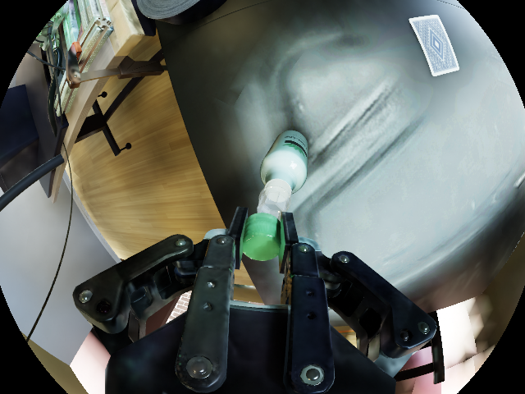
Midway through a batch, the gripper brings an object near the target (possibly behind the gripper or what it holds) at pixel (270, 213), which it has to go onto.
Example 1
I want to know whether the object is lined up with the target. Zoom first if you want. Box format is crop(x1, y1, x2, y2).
crop(200, 180, 300, 280)
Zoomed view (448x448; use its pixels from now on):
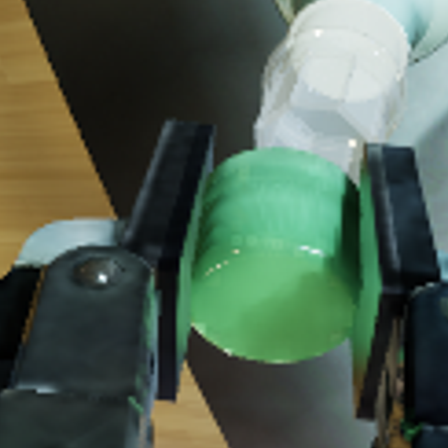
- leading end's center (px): (279,211)
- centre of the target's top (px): (315,152)
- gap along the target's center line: 0.0119 m
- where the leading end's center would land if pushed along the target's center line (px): (295,163)
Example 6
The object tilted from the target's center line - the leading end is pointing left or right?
left
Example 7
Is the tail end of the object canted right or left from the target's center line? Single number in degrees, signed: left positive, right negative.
-10.5
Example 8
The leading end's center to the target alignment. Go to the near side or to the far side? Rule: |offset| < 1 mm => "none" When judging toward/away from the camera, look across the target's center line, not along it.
near side
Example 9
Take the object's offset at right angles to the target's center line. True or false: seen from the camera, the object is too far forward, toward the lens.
False
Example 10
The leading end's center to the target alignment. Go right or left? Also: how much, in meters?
0.0024 m right
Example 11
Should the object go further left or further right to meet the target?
right
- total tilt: 10.8 degrees
